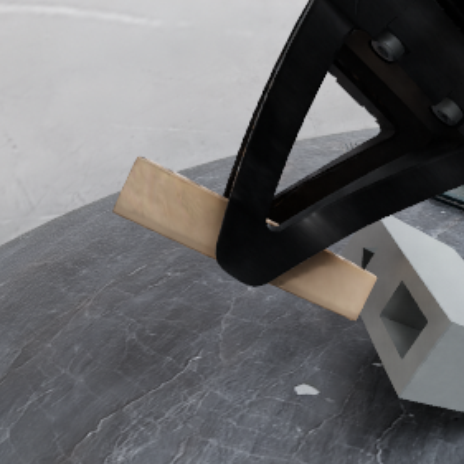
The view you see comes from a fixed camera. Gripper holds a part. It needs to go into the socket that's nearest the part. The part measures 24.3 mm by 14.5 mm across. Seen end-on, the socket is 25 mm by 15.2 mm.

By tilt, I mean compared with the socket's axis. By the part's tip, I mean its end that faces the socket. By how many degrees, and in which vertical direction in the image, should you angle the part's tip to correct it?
4° up
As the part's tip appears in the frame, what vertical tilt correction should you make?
Tip tilted up
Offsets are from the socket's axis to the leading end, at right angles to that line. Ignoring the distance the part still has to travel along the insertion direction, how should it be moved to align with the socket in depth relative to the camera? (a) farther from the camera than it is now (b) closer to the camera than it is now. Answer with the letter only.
b
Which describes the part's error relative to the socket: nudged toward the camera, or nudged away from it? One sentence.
It's nudged away from the camera.
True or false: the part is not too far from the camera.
False
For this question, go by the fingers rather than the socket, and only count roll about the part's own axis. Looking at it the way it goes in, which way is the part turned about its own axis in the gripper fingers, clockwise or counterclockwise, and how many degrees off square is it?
8° counterclockwise
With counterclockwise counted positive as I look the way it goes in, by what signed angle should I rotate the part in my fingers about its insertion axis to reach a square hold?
-8°
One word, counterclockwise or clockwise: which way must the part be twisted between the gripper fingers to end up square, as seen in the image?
clockwise
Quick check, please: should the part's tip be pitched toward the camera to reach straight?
No
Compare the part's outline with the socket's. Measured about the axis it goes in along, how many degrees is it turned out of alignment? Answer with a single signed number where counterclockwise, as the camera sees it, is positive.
+17 degrees
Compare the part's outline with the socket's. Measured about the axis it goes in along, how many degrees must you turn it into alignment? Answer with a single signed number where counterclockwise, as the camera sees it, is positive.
-17 degrees
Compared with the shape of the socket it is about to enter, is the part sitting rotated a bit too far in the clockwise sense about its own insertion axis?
No
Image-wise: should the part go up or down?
Down
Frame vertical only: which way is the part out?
Toward the top
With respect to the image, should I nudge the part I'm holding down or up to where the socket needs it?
down
